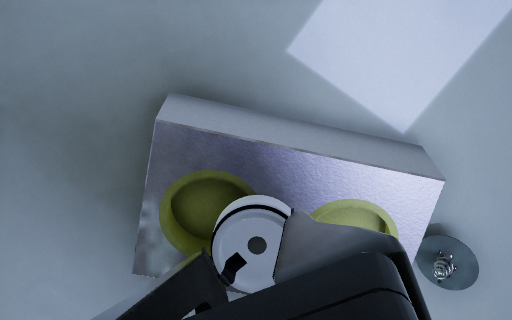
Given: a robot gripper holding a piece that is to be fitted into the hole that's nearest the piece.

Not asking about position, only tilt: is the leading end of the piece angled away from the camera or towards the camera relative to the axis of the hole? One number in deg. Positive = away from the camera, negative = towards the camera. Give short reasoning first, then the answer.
Leading end at (258, 236)
10 mm back along its center line: (256, 249)
If it were straight, that would be at (258, 255)
The difference has a component of 5.2 px towards the camera
At about 2.96 px/mm, that's 5.2 / 2.96 = 1.8 mm
Its tail end leans asin(1.8 / 10) = 10° that way, so its leading end points away from the camera
Answer: 10
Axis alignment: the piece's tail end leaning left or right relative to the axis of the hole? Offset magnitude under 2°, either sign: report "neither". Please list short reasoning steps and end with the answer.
Leading end at (258, 236)
10 mm back along its center line: (256, 249)
If it were straight, that would be at (258, 255)
The difference has a component of 2.1 px left
At about 3.46 px/mm, that's 2.1 / 3.46 = 0.6 mm
Its tail end leans asin(0.6 / 10) = 3° that way, so its leading end points right
Answer: Left
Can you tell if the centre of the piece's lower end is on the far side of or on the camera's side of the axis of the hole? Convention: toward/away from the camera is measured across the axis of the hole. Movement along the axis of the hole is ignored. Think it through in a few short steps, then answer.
Leading end at (258, 236), hole at (211, 217)
Gap along the axis ≈ 5.4 mm
Pushed straight in, it lands at (258, 227)
Its miss has a component of 6.4 px away from the camera
Scale that way ≈ 2.78 px/mm
Offset = 6.4 / 2.78 = 2.3 mm
Answer: Far side
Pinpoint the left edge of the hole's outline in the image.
(166, 214)
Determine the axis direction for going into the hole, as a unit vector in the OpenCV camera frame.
[0.01, -0.40, 0.92]
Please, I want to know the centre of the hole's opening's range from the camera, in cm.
17.3 cm
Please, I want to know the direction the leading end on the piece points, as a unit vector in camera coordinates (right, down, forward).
[0.05, -0.22, 0.97]
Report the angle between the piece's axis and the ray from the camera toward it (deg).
21°
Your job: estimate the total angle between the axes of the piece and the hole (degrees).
11°
